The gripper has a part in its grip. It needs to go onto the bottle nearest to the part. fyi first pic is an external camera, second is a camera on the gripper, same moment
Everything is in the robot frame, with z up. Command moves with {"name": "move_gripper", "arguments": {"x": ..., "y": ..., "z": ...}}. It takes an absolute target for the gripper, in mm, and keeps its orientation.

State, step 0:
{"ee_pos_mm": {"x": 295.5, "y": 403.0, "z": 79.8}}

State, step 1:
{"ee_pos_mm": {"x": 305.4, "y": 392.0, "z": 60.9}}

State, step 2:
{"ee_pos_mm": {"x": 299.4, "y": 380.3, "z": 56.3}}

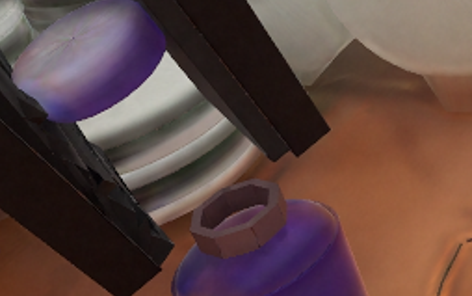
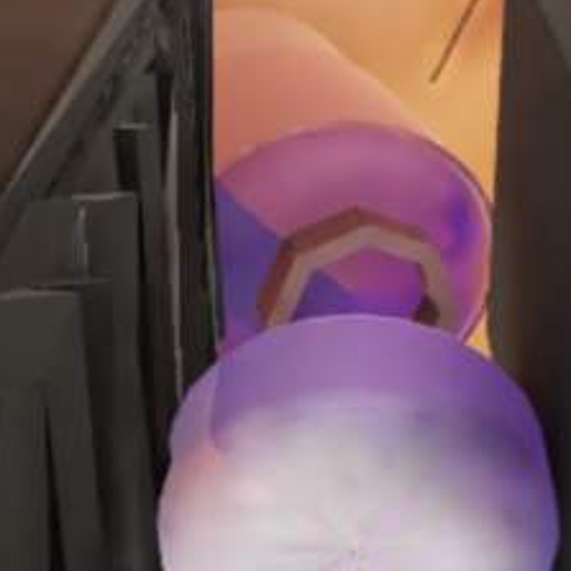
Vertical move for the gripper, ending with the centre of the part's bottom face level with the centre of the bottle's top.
{"name": "move_gripper", "arguments": {"x": 299.4, "y": 380.3, "z": 32.5}}

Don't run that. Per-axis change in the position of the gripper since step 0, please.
{"x": 3.9, "y": -22.7, "z": -23.5}
